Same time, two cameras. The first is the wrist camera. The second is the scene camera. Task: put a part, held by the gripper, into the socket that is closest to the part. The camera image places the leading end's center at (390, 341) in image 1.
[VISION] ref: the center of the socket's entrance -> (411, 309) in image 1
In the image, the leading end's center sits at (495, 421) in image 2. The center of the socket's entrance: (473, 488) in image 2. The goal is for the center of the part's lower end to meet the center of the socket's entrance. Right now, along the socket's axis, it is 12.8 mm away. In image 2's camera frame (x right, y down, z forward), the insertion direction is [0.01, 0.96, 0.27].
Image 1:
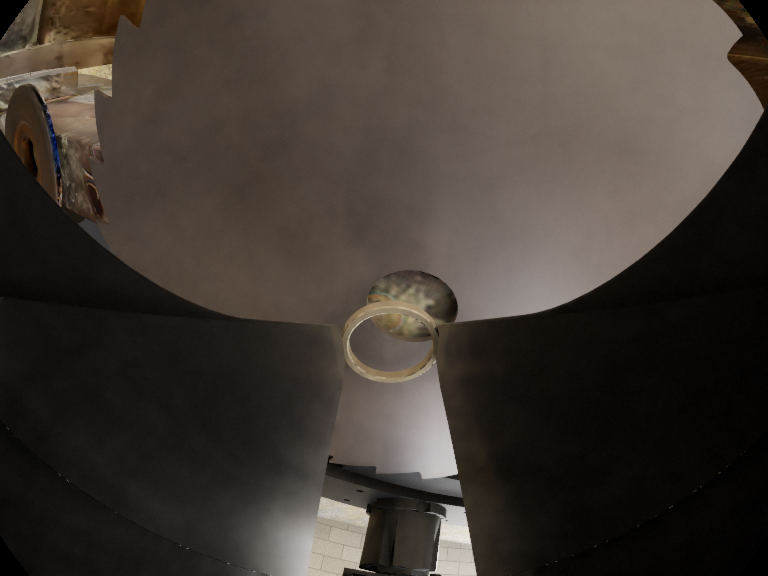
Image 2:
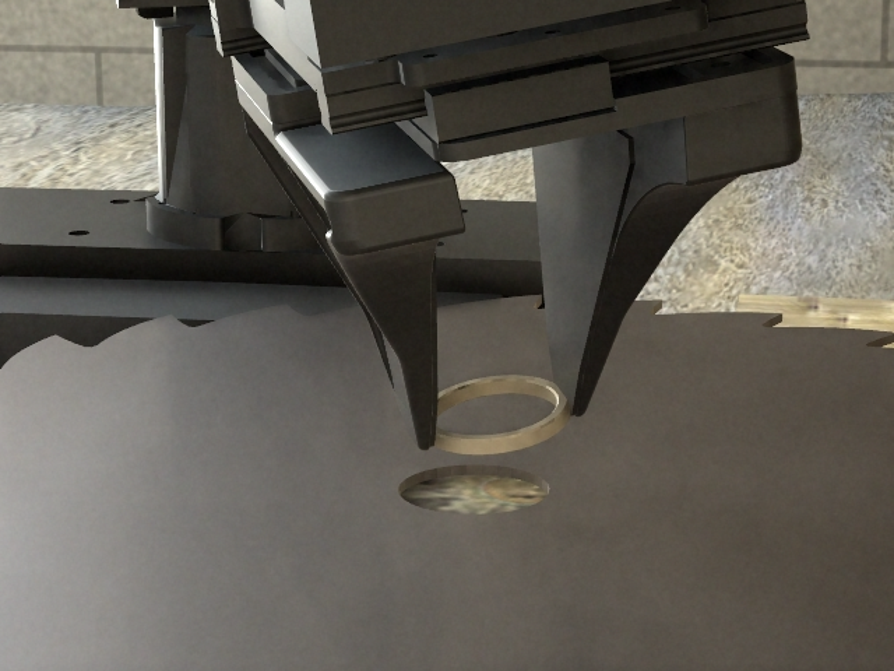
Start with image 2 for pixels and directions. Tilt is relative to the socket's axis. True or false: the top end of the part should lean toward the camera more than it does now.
False
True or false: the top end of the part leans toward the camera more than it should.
True
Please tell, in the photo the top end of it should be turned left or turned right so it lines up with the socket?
right
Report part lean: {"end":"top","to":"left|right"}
{"end":"top","to":"left"}
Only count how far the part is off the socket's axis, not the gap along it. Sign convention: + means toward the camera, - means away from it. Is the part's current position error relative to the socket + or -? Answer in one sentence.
The error is -.
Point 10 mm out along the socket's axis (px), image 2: (473, 441)
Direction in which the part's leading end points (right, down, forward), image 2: [0.13, 0.91, 0.39]
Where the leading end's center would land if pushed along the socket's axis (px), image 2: (495, 481)
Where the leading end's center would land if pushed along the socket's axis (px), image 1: (395, 315)
